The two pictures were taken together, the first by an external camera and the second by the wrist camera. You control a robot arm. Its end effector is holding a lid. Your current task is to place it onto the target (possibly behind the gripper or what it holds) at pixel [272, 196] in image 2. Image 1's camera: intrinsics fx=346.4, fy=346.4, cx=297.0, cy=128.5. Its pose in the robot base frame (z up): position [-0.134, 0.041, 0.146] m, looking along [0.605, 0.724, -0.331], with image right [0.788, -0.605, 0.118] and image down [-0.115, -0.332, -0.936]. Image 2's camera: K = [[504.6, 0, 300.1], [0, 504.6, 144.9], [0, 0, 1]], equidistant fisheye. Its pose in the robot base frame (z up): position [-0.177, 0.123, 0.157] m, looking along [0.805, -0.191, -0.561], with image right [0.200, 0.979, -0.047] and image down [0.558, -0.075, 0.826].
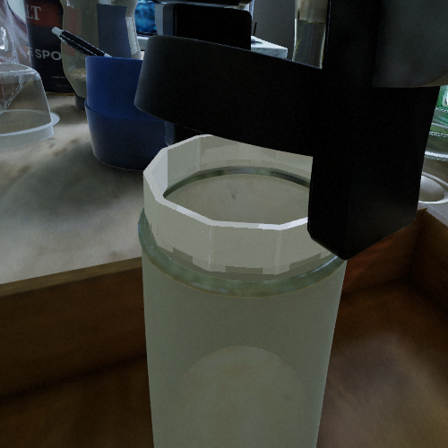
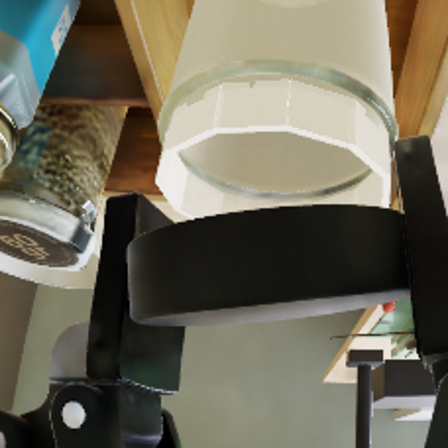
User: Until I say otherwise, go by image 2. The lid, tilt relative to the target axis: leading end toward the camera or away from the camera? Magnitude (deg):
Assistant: 11° toward
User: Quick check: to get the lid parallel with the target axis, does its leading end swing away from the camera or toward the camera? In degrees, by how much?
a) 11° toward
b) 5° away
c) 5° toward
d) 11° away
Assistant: d
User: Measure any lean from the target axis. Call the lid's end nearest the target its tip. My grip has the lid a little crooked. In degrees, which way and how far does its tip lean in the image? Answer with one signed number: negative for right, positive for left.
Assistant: 10°
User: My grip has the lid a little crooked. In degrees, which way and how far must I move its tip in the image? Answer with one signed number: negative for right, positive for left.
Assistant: -10°
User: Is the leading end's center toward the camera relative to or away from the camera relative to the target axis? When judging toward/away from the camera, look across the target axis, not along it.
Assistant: Away
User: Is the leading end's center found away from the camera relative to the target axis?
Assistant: Yes
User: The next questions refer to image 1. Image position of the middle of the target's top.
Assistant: [254, 167]
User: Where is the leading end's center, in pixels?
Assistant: [262, 129]
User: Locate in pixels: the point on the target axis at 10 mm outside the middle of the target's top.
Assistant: [258, 124]
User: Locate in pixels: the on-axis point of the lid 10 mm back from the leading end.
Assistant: [272, 83]
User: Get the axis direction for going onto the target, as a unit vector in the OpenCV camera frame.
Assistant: [-0.12, 0.94, 0.33]
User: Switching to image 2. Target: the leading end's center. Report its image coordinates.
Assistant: [268, 241]
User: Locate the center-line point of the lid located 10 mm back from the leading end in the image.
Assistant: [274, 296]
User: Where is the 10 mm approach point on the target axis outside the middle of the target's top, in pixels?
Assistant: [268, 245]
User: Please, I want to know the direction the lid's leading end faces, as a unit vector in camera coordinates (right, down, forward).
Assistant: [-0.11, -0.92, 0.38]
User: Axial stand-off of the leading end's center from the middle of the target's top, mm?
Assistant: 8.9 mm
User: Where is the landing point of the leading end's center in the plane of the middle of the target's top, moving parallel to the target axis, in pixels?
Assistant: [272, 198]
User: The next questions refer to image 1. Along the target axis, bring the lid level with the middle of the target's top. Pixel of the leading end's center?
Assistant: [259, 167]
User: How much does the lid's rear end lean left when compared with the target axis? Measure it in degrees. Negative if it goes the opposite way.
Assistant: -8
